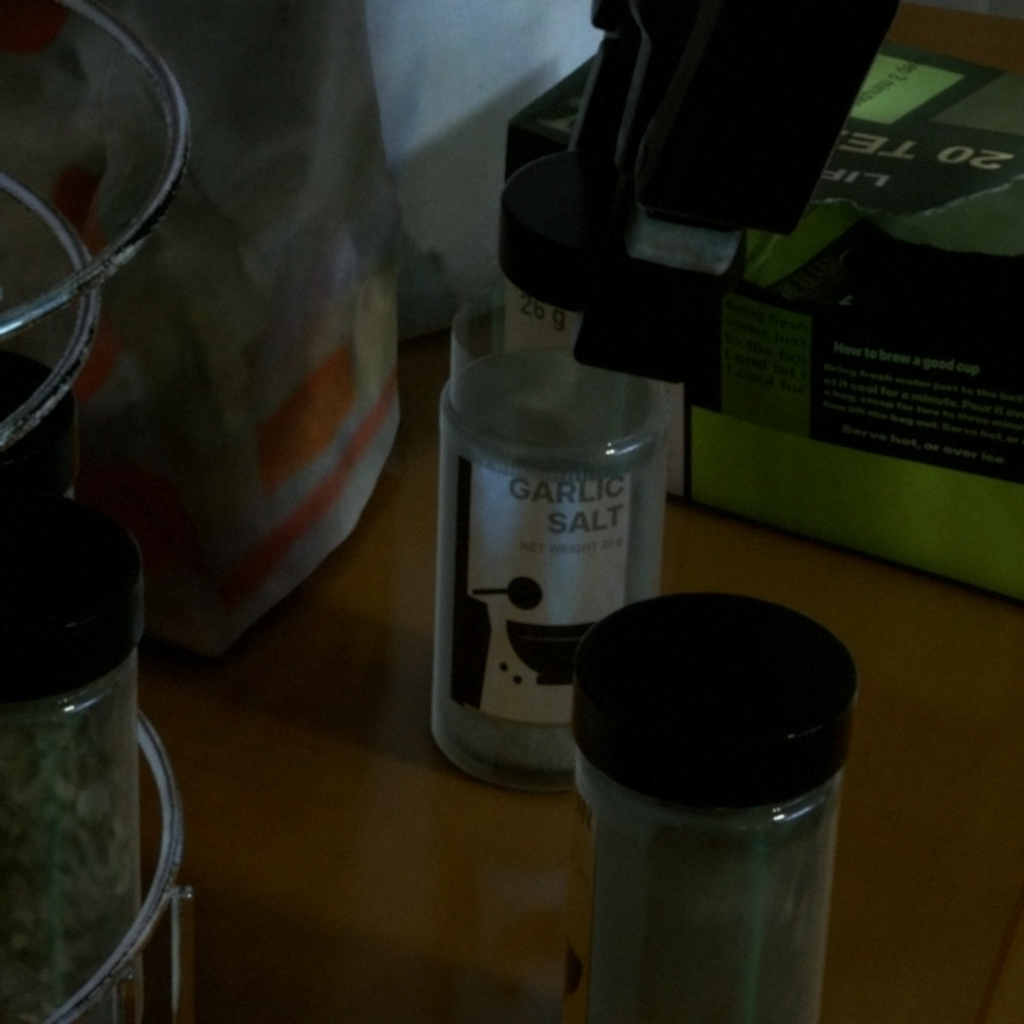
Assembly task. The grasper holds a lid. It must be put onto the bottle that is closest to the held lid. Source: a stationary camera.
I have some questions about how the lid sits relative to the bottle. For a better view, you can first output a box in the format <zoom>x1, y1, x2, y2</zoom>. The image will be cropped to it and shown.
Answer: <zoom>410, 0, 1000, 590</zoom>
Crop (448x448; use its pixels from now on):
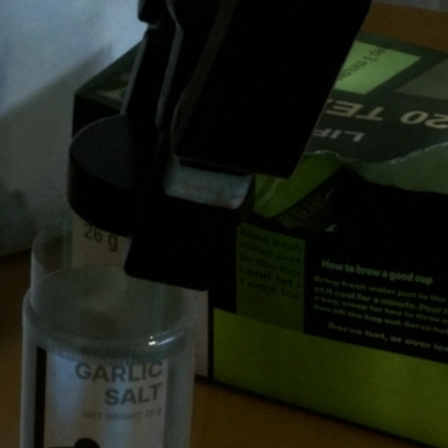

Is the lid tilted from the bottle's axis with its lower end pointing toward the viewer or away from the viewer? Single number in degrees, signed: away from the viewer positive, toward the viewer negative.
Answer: 1

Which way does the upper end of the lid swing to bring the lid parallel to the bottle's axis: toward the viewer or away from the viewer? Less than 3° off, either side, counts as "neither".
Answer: neither

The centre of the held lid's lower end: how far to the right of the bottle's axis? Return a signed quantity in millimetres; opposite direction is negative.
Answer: 10.6

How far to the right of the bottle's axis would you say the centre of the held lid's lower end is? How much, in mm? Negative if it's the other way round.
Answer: 10.6

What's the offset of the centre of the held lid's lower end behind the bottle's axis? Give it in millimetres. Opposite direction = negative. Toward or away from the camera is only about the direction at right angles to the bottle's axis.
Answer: 1.0
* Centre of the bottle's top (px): (111, 301)
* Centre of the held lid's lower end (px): (160, 197)
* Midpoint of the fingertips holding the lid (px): (153, 228)
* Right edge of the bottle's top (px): (198, 305)
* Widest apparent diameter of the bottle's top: 173 px
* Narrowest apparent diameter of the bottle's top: 83 px
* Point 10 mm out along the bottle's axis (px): (112, 264)

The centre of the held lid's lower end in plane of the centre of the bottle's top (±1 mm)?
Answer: No
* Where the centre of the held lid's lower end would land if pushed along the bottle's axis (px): (154, 301)
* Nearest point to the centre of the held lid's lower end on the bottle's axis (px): (116, 197)
